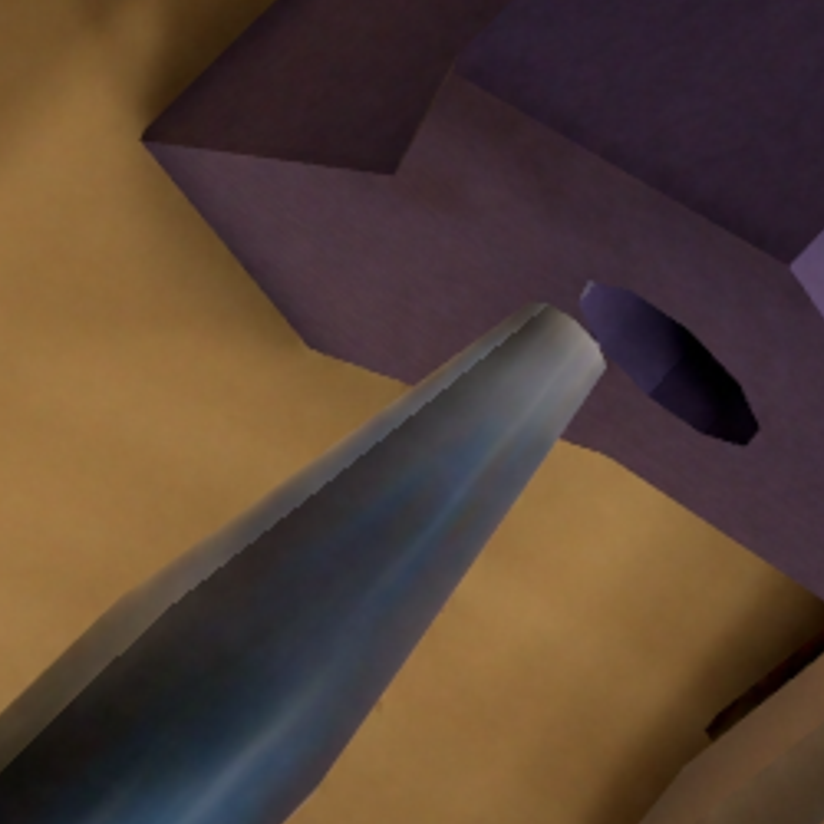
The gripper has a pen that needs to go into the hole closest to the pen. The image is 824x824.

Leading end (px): (564, 339)
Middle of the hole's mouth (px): (667, 364)
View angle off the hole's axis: 71°
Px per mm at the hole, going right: 24.9
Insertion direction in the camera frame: [0.69, -0.70, 0.21]
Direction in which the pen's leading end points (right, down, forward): [0.67, -0.67, 0.32]
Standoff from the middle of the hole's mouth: 4 mm
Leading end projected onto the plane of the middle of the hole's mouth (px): (633, 266)

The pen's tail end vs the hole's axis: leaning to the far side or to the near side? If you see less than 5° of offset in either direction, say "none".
Near side

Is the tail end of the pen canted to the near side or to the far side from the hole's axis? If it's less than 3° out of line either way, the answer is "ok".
Near side

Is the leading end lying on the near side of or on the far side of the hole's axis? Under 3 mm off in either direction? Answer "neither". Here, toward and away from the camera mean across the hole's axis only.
Near side

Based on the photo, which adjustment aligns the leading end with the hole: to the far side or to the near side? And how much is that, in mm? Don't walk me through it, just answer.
Far side, 6 mm

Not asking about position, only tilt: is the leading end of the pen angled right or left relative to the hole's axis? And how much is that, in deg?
0°
